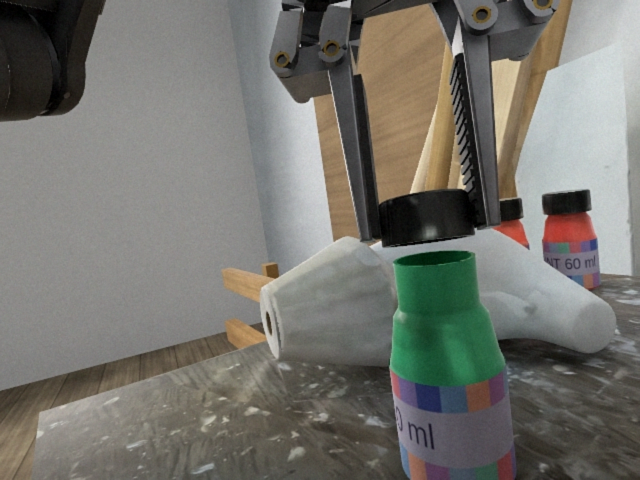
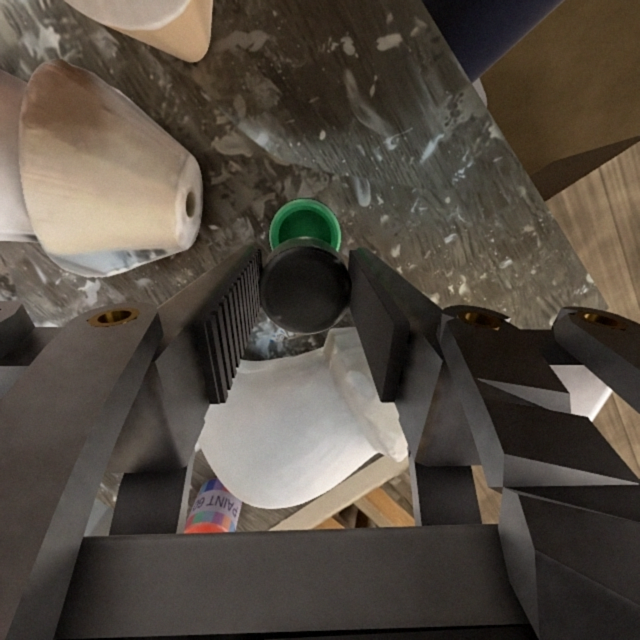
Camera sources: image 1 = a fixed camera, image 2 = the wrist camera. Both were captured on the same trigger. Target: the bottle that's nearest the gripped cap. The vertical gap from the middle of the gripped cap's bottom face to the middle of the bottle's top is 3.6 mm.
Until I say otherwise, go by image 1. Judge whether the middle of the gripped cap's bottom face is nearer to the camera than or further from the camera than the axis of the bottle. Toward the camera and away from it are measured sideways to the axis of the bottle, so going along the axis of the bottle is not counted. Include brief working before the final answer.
Leading end at (427, 241), bottle at (433, 257)
Gap along the axis ≈ 3.6 mm
Pushed straight on, it lands at (428, 250)
Its miss has a component of 7.5 px further from the camera
Scale that way ≈ 0.46 px/mm
Offset = 7.5 / 0.46 = 16.3 mm
=> Further
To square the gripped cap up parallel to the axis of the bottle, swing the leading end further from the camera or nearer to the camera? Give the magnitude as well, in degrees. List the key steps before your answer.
If it were straight, the gripped cap would be seen about 82° from end-on
It's seen about 92° from end-on
Its tail end leans 92 - 82 = 10° further from the camera, so its leading end points nearer to the camera
=> 10° further
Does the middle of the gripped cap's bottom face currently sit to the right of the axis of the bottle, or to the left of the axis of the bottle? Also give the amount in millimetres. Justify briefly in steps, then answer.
Leading end at (427, 241), bottle at (433, 257)
Gap along the axis ≈ 3.6 mm
Pushed straight on, it lands at (428, 250)
Its miss has a component of 3.7 px to the left
Scale that way ≈ 2.77 px/mm
Offset = 3.7 / 2.77 = 1.3 mm
=> 1.3 mm left
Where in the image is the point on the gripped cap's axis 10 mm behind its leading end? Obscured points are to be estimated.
(423, 216)
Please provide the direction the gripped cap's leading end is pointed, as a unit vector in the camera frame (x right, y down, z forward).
[0.12, 0.99, -0.08]
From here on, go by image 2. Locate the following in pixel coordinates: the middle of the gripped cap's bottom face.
(305, 279)
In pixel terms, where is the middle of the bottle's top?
(304, 238)
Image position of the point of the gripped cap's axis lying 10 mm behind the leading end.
(305, 287)
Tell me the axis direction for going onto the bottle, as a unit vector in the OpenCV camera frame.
[-0.05, -0.30, 0.95]
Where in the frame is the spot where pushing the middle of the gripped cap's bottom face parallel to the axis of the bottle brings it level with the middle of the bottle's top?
(305, 278)
